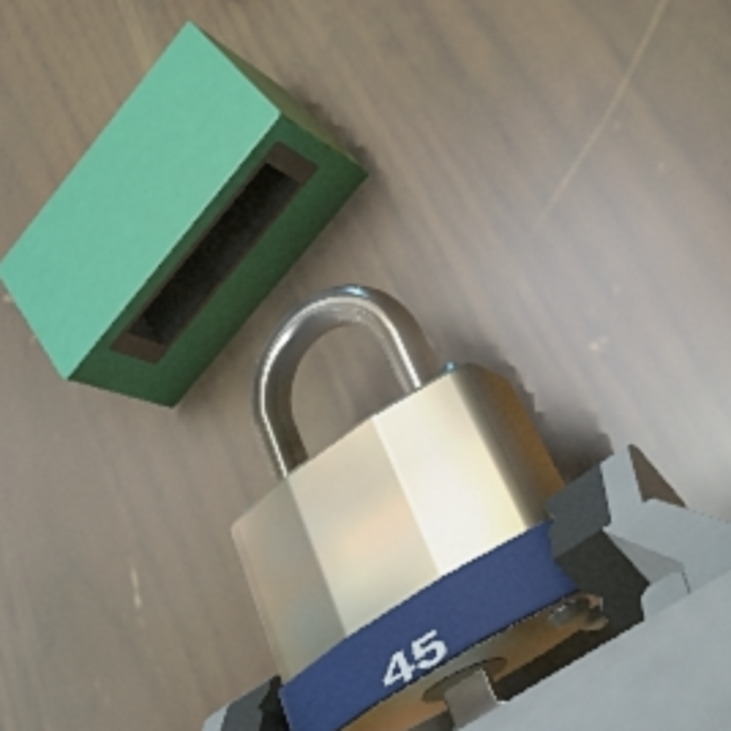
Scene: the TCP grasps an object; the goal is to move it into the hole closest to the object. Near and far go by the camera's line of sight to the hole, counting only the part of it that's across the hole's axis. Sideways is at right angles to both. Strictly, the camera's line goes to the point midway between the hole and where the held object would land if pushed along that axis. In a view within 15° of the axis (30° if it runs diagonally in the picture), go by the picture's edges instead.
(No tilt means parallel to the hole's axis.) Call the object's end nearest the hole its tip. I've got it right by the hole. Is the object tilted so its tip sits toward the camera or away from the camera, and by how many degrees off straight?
Tip toward the camera, 3°
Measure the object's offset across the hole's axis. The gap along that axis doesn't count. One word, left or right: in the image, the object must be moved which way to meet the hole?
left
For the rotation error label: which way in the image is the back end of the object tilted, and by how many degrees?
Left, 14°
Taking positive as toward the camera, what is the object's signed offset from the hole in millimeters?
+8.6 mm
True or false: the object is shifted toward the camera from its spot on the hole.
True
